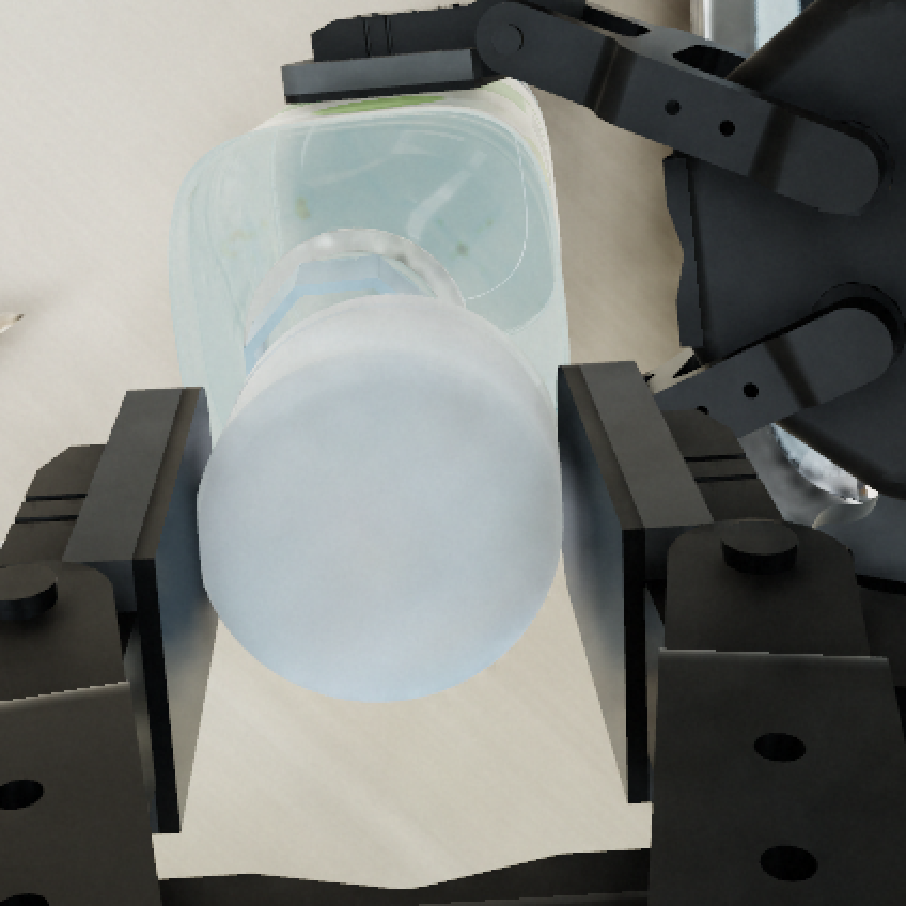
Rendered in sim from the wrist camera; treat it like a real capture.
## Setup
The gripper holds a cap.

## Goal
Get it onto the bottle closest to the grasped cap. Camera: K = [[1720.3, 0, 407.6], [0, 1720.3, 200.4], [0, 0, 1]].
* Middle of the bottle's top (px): (348, 378)
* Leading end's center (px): (393, 455)
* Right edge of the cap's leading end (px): (560, 453)
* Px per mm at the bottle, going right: 7.8
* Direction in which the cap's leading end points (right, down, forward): [-0.03, -0.18, 0.98]
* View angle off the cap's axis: 19 degrees
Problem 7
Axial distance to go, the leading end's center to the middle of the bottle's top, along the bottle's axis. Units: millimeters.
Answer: Unclear from nearly end-on: about 53 to 76 mm. A side view would help.
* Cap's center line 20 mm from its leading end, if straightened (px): (396, 524)
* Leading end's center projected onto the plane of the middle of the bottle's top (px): (388, 326)
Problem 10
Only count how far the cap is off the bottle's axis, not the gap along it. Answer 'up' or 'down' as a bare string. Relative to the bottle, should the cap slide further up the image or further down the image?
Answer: down
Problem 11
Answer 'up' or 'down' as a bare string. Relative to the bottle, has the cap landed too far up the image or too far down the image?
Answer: up
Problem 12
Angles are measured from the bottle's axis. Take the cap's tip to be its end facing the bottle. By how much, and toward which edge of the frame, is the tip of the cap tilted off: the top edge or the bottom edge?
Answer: 2° toward the top edge
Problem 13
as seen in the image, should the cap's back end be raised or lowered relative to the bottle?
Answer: it should be raised.
